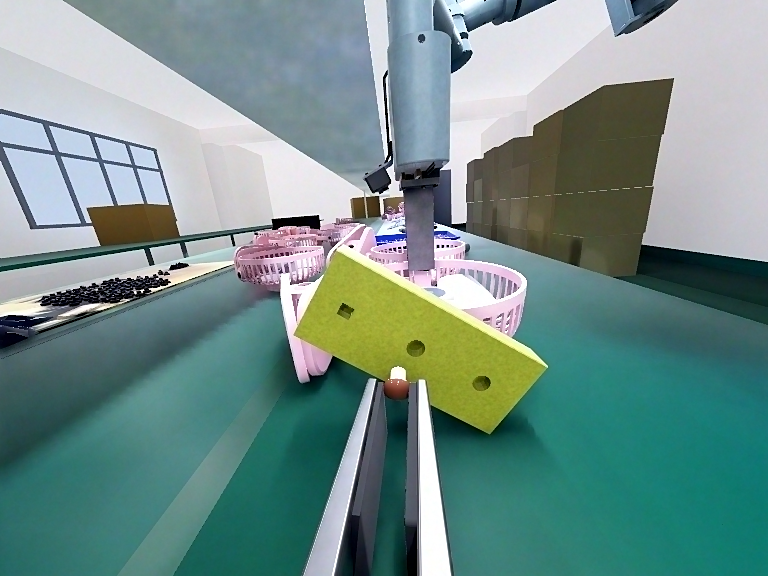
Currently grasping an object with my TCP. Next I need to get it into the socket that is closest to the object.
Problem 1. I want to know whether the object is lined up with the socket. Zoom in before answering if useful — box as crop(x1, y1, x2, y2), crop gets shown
crop(350, 320, 450, 420)
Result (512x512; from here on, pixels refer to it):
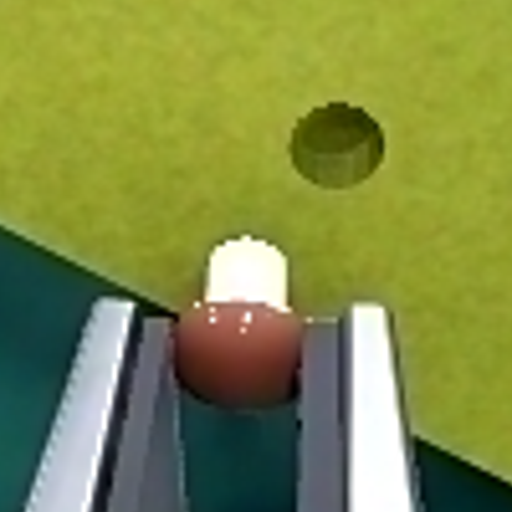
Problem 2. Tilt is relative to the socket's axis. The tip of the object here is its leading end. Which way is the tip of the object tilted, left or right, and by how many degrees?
Right, 5 degrees
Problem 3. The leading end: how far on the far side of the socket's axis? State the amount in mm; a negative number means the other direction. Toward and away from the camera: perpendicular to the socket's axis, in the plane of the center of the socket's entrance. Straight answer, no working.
-2.2
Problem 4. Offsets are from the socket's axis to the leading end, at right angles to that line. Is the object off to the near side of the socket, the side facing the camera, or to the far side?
near
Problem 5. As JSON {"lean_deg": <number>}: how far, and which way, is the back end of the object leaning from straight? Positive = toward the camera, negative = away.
{"lean_deg": -13}
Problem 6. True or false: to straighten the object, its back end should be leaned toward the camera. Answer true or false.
true
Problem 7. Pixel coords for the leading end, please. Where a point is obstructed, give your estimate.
(247, 266)
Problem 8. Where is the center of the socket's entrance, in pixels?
(336, 146)
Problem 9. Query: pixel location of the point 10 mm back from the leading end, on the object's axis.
(241, 360)
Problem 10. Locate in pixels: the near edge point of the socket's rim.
(332, 103)
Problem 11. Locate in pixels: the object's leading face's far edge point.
(251, 293)
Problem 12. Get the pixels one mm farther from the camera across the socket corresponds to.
8.5
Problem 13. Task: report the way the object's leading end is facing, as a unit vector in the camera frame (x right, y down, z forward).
[0.10, -0.50, 0.86]
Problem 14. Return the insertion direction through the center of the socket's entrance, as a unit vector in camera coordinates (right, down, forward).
[0.03, -0.28, 0.96]
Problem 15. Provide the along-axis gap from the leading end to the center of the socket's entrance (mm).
23.5 mm
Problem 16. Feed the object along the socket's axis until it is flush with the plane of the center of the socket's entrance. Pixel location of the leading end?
(243, 136)
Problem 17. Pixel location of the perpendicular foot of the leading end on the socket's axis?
(358, 279)
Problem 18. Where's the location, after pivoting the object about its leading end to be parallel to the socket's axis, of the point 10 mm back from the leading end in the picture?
(250, 338)
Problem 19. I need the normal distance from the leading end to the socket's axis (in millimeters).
9.9 mm
